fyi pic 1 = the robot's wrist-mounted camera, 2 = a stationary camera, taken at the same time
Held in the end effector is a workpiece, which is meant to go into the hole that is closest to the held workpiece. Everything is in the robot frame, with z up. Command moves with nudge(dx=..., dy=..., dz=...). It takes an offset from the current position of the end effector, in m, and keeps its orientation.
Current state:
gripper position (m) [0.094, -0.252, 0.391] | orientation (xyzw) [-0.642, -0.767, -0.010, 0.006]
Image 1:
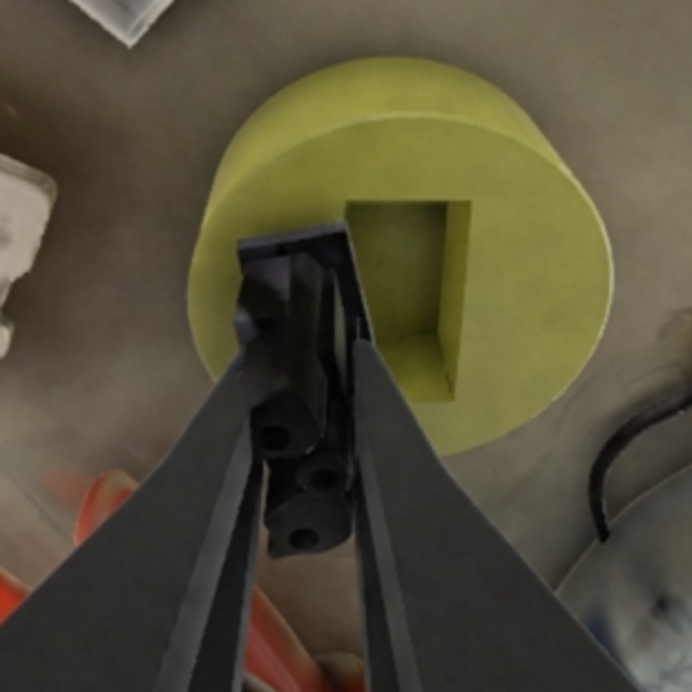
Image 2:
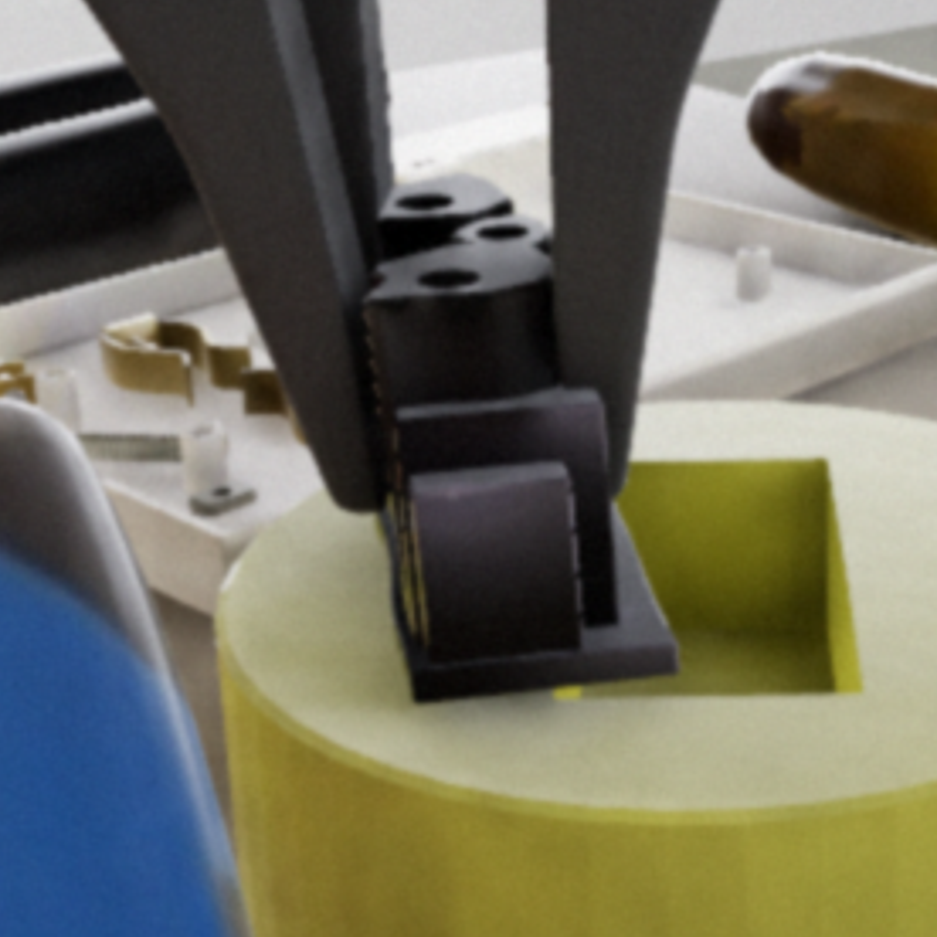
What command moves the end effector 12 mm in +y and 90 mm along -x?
nudge(dx=-0.090, dy=0.012, dz=0.000)
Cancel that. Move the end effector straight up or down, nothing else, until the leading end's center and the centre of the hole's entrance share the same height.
nudge(dx=0.000, dy=0.000, dz=-0.001)
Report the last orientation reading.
[-0.642, -0.767, -0.010, 0.006]
